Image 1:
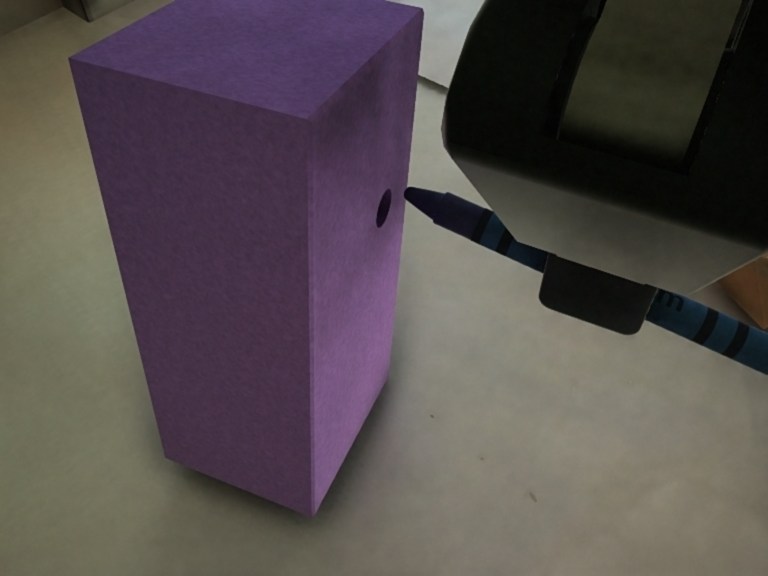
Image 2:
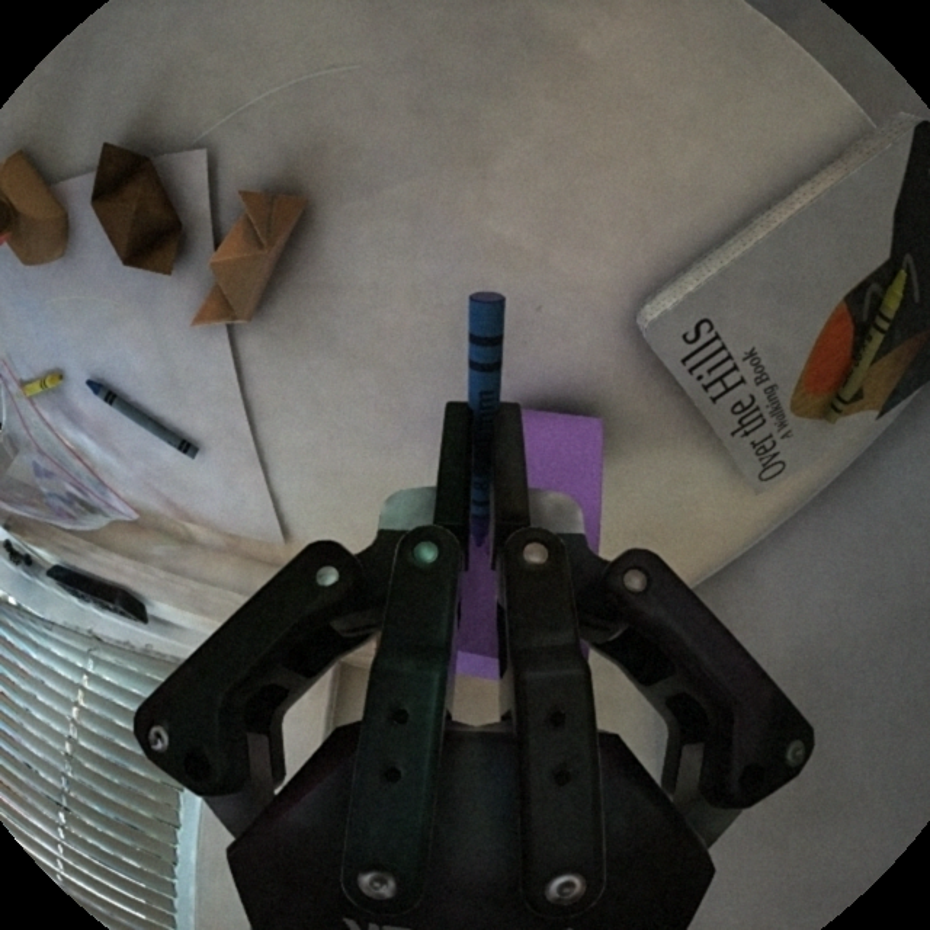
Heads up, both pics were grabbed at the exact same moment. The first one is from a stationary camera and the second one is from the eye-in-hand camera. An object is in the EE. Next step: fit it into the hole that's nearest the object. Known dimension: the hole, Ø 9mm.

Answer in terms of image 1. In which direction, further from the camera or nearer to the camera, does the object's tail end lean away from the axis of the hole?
further
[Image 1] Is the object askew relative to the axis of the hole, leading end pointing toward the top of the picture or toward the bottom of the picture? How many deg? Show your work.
Leading end at x=404, y=191
50 mm back along its center line: x=611, y=284
If it were straight, that would be at x=626, y=251
The difference has a component of 35.3 px toward the bottom of the picture
At about 4.72 px/mm, that's 35.3 / 4.72 = 7.5 mm
Its tail end leans asin(7.5 / 50) = 9° that way, so its leading end points toward the top of the picture
=> up, 9°
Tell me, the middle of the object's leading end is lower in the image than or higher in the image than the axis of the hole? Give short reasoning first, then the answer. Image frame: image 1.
Leading end at x=404, y=191, hole at x=384, y=208
Gap along the axis ≈ 2.6 mm
Pushed straight in, it lands at x=394, y=188
Its miss has a component of 22.0 px toward the top of the picture
Scale that way ≈ 4.45 px/mm
Offset = 22.0 / 4.45 = 4.9 mm
=> higher
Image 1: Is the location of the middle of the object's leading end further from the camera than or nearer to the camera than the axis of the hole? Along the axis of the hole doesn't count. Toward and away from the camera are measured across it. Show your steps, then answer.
Image 1: leading end at x=404, y=191, hole at x=384, y=208
Image 2: leading end at x=478, y=545, hole at x=496, y=546
Let g be the gap along the axis, d the offset away from image 1's camera, and s the offset downward in image 1
s ≈ -4.9 mm
In image 1 it looks 3.5 mm out along the axis: 0.96 g + 0.27 d = 3.5
In image 2 it looks -6.2 mm across the axis (right is positive): -0.66 d + 0.75 s = -6.2
Solving: g = 2.6 mm, d = 3.8 mm
=> further
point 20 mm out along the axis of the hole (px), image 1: x=469, y=232
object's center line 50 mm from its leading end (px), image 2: x=483, y=429
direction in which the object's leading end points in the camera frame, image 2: [0.00, 0.75, 0.67]
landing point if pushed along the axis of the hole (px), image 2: x=479, y=548
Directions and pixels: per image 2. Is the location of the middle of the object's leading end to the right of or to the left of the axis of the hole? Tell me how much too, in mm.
left, 6.2 mm
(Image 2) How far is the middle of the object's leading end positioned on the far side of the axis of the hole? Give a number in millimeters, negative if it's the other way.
-0.2
